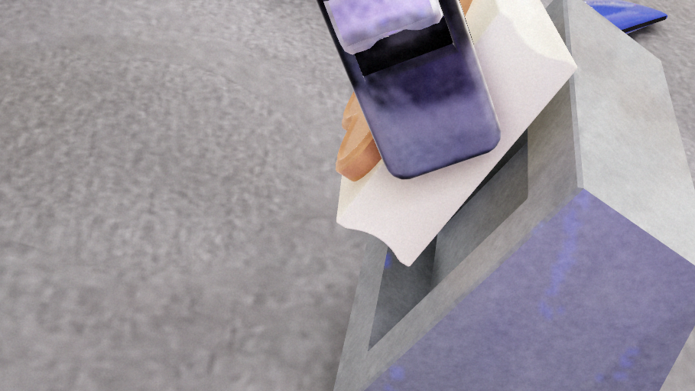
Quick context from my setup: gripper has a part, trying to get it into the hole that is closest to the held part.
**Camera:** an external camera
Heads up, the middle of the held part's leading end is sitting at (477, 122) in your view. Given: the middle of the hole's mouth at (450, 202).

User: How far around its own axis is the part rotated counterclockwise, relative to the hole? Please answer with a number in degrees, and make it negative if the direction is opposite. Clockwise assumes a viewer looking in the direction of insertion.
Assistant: 11
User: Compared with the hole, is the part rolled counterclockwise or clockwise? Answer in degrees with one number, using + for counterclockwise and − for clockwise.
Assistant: 11
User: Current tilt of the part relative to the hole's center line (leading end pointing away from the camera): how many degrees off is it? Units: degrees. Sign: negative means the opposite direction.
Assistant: 0
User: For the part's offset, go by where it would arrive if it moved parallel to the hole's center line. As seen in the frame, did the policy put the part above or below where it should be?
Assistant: Above
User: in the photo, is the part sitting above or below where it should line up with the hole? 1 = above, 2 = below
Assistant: 1
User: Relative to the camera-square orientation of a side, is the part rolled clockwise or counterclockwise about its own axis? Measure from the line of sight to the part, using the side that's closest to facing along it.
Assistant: Clockwise
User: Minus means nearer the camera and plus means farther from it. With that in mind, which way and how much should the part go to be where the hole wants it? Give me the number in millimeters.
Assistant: +1.4 mm
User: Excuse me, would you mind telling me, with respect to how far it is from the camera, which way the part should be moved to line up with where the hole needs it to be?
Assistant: Farther from the camera
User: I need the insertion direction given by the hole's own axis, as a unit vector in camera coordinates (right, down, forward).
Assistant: [0.82, 0.51, 0.27]
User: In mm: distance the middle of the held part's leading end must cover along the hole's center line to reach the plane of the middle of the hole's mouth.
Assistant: 5.4 mm
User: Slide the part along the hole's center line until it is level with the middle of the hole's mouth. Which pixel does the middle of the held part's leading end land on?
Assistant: (497, 136)
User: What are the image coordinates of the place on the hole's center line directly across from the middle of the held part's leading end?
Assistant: (430, 189)
